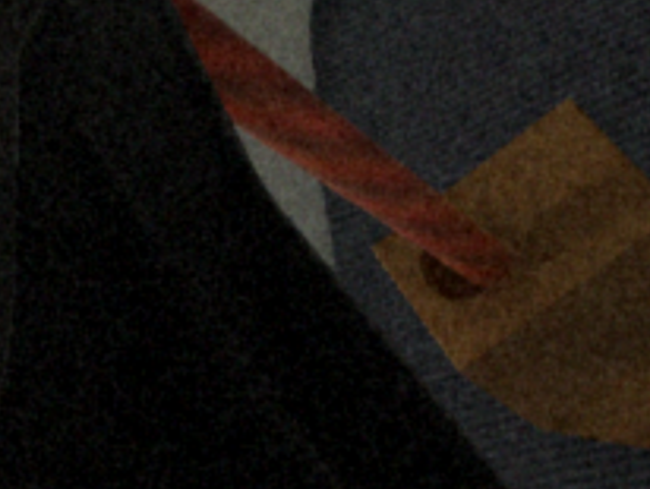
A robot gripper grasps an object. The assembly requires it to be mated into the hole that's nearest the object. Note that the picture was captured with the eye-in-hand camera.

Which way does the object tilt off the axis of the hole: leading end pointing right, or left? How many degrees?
Left, 1°
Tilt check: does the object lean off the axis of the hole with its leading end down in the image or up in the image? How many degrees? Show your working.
Leading end at [487, 262]
50 mm back along its center line: [393, 194]
If it were straight, that would be at [381, 161]
The difference has a component of 33.9 px down in the image
At about 6.53 px/mm, that's 33.9 / 6.53 = 5.2 mm
Its back end leans asin(5.2 / 50) = 6° that way, so its leading end points up in the image
So: Up, 6°
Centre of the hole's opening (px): [459, 261]
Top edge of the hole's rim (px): [452, 224]
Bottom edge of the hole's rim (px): [465, 300]
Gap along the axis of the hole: 2.8 mm
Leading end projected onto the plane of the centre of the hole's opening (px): [491, 267]
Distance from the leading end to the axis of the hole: 5.9 mm
